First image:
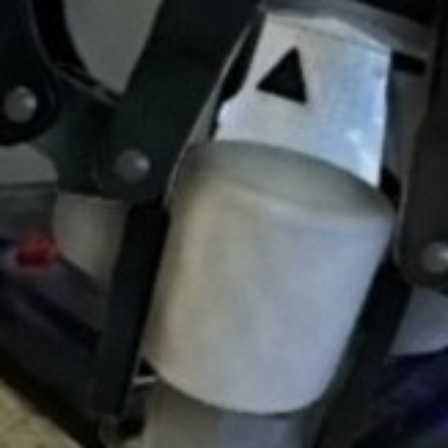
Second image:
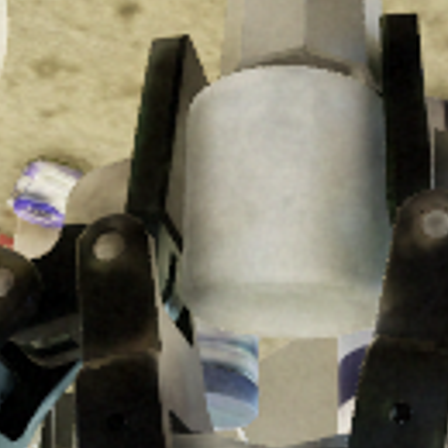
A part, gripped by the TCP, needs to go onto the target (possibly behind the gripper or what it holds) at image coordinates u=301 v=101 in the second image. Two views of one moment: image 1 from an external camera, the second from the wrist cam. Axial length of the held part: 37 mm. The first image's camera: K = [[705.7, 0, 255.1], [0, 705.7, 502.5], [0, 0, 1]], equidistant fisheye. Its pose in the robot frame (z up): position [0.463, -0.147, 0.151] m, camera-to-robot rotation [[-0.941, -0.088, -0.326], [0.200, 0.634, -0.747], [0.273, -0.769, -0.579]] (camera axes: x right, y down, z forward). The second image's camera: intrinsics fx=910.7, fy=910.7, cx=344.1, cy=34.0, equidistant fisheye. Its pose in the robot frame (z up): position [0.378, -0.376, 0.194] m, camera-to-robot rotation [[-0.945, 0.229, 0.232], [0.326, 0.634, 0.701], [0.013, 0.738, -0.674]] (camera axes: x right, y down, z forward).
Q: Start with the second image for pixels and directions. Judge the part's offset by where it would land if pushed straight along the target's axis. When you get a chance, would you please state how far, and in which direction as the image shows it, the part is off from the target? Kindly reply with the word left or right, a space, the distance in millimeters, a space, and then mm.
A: left 2.1 mm
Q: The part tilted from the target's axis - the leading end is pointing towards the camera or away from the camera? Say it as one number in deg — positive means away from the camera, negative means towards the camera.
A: -8
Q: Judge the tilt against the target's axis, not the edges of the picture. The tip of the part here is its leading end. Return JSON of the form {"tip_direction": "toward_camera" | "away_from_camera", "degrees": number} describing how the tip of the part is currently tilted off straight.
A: {"tip_direction": "toward_camera", "degrees": 8}
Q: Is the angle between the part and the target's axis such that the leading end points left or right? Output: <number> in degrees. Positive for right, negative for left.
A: -1
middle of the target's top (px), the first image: [240, 375]
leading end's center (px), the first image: [233, 358]
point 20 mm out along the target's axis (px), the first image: [270, 276]
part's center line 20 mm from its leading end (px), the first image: [262, 262]
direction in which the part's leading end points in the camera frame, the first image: [-0.26, 0.69, 0.68]
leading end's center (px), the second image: [289, 113]
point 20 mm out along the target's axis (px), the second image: [299, 197]
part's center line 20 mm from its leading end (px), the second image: [288, 218]
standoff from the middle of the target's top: 0.28 cm
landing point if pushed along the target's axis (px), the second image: [289, 101]
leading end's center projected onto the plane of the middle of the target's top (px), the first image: [229, 371]
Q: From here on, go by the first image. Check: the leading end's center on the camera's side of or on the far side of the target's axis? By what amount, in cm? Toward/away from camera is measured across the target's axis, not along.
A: 0.03 cm to the far side
